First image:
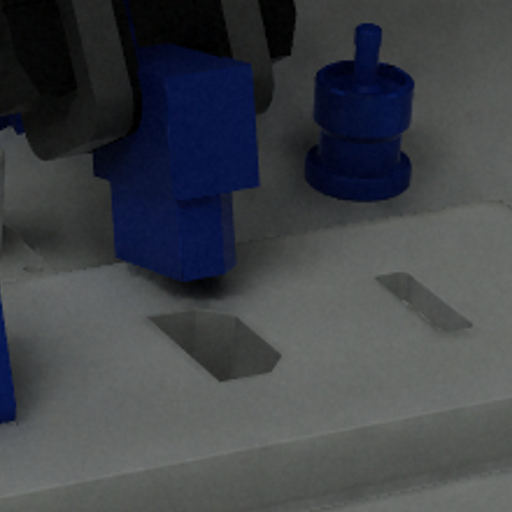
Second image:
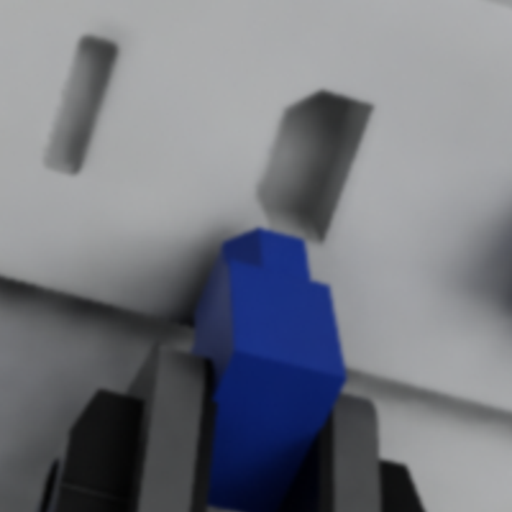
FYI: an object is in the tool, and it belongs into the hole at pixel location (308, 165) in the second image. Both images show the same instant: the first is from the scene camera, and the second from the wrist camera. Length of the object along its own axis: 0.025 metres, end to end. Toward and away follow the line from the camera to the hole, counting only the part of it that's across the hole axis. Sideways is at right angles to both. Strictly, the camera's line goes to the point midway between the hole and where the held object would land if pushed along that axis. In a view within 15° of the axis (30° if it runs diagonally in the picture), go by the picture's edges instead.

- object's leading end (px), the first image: (181, 263)
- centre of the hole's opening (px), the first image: (221, 341)
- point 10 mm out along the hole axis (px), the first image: (226, 265)
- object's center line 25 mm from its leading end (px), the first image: (167, 62)
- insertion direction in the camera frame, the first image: [-0.08, 0.92, 0.39]
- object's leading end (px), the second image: (244, 287)
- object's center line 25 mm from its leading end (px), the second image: (256, 437)
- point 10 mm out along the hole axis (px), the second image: (323, 192)
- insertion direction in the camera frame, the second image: [-0.07, -0.24, 0.97]
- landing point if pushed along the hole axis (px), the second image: (241, 278)
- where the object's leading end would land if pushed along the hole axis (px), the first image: (180, 282)

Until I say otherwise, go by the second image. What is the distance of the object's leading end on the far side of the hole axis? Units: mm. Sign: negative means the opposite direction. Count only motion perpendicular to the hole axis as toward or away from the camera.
11

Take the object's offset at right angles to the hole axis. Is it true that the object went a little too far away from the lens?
Yes

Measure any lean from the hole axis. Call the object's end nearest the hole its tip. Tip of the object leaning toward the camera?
Yes

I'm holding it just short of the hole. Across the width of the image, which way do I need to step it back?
To the right.

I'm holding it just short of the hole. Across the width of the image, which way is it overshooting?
To the left.

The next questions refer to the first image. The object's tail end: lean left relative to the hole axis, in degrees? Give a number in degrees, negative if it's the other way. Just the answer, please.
7
